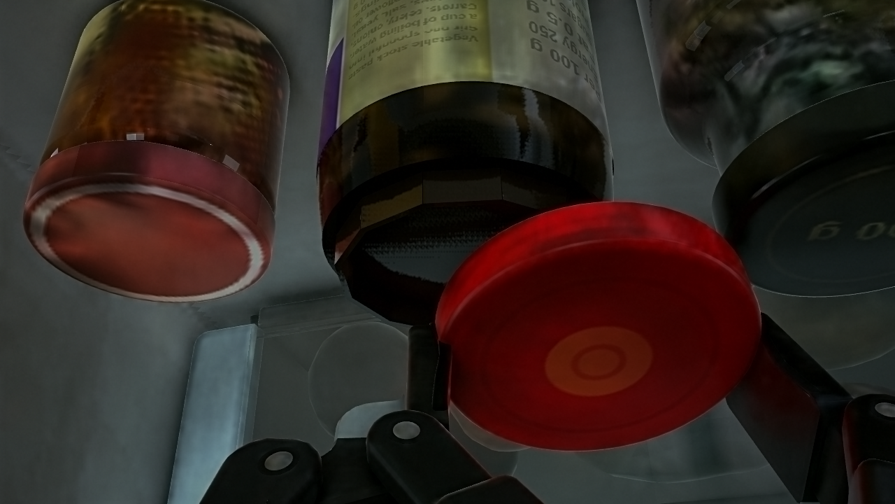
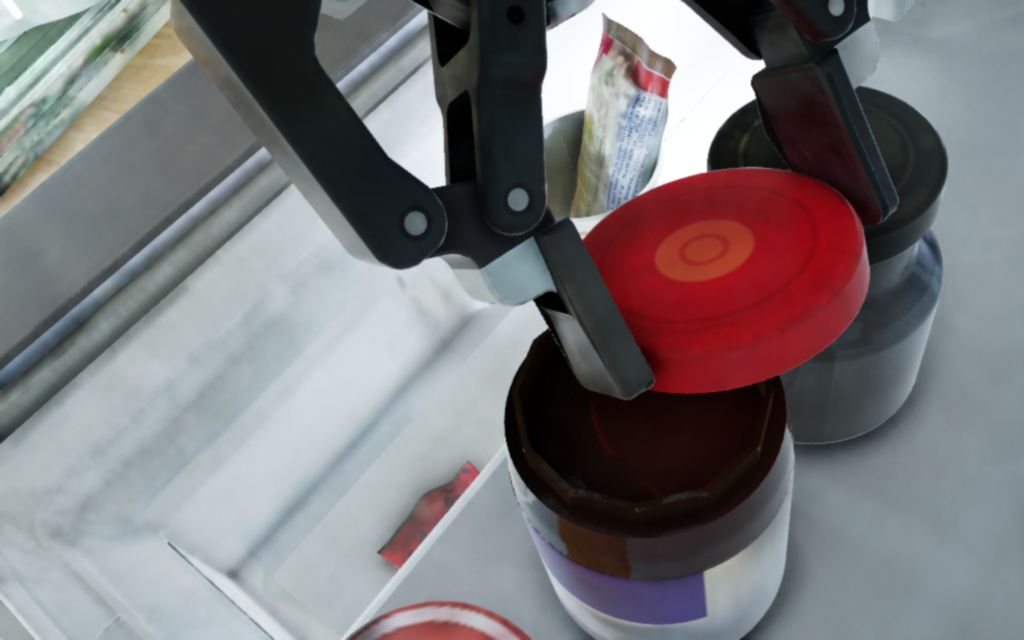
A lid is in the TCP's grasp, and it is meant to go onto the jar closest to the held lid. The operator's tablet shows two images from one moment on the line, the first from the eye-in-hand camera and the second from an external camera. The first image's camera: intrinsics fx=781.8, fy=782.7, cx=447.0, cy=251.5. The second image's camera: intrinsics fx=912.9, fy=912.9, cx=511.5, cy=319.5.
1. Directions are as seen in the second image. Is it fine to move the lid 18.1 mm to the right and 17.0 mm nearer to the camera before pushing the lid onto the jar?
No. That move goes the wrong way. Tilt the lid's back end 9° to the right and 13° nearer to the camera, pivoting on its leading end. Move the lid 18.1 mm to the left and 17.0 mm nearer to the camera. Then guide it straight on.
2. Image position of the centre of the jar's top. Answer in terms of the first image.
(467, 276)
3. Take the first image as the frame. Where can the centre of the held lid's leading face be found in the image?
(589, 321)
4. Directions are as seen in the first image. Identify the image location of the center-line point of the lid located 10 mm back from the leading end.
(597, 358)
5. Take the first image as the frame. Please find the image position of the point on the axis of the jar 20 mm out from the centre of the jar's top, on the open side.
(471, 361)
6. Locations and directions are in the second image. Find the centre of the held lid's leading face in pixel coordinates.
(713, 288)
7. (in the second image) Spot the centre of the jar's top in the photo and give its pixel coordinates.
(638, 390)
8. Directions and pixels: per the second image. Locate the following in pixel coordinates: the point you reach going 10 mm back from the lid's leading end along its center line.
(704, 253)
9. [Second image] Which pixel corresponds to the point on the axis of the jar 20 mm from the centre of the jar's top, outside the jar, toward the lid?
(630, 337)
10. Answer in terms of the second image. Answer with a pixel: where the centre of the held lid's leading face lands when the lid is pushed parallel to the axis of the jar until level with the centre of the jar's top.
(714, 322)
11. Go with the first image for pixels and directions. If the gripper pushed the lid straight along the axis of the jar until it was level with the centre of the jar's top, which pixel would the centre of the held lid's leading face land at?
(582, 269)
